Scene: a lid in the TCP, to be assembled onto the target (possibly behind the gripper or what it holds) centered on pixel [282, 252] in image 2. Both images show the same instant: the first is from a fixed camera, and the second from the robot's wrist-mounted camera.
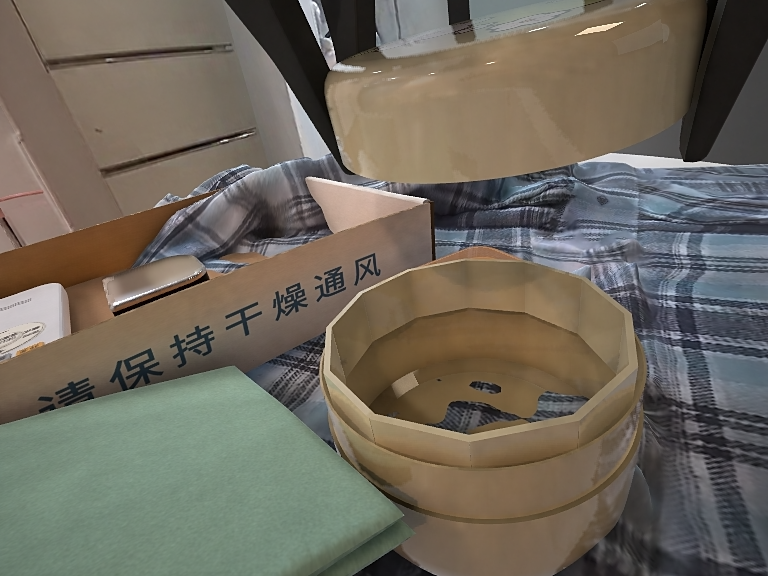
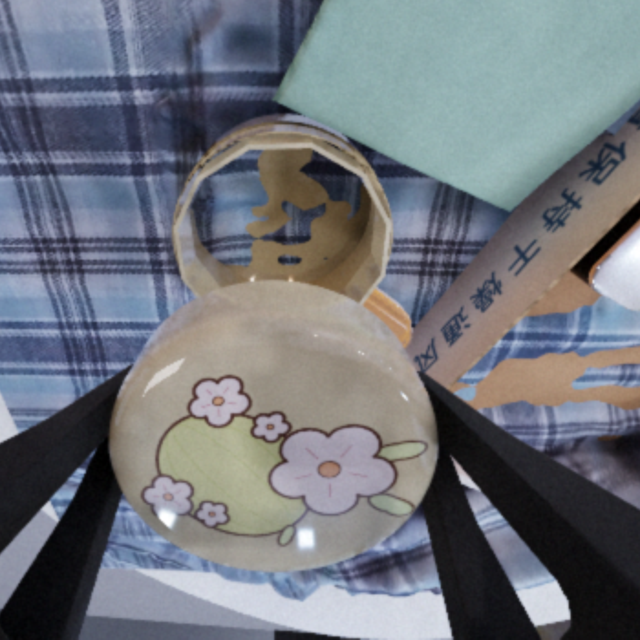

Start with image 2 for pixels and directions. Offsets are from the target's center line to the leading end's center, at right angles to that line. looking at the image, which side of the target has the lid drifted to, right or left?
left
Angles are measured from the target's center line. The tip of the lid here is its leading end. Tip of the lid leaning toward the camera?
No
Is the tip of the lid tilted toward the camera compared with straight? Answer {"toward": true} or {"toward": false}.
{"toward": false}
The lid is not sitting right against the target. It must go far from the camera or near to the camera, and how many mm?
Near to the camera, by 27.3 mm.
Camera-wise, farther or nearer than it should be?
Farther
